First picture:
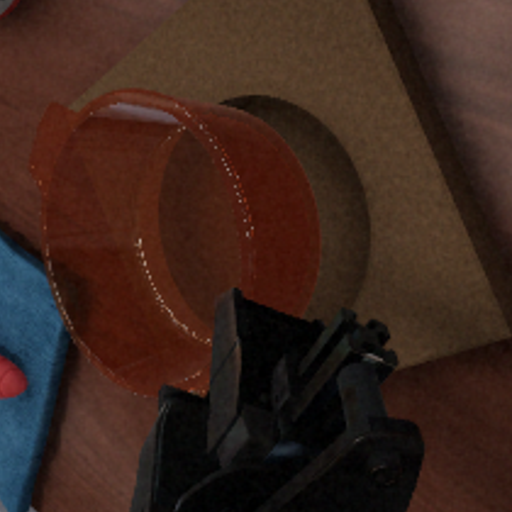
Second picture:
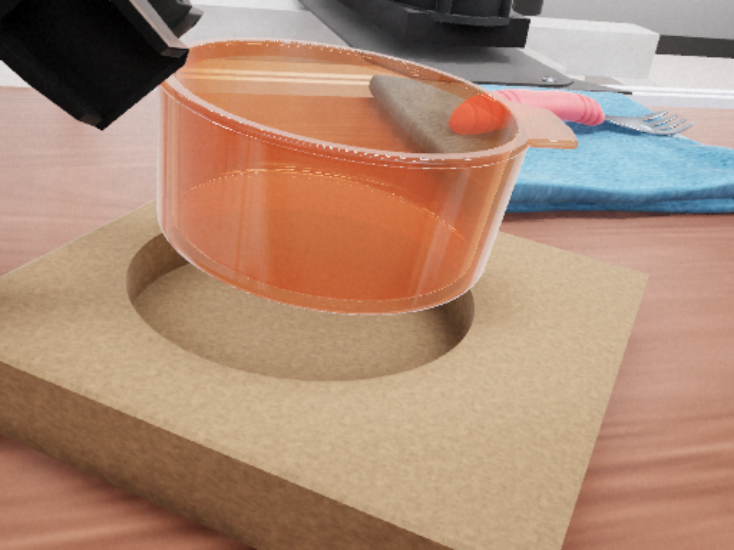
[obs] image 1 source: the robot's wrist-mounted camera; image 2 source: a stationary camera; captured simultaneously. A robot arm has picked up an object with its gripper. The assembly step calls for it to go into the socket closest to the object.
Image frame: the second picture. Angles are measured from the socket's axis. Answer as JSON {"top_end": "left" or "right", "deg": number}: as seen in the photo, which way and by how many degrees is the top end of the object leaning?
{"top_end": "right", "deg": 3}
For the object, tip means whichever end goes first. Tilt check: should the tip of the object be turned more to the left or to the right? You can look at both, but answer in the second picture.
right
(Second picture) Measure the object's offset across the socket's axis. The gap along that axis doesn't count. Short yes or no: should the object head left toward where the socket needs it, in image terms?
Yes
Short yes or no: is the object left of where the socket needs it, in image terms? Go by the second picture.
No
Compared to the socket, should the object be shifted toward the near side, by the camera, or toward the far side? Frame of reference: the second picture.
Toward the near side, 3.9 mm.
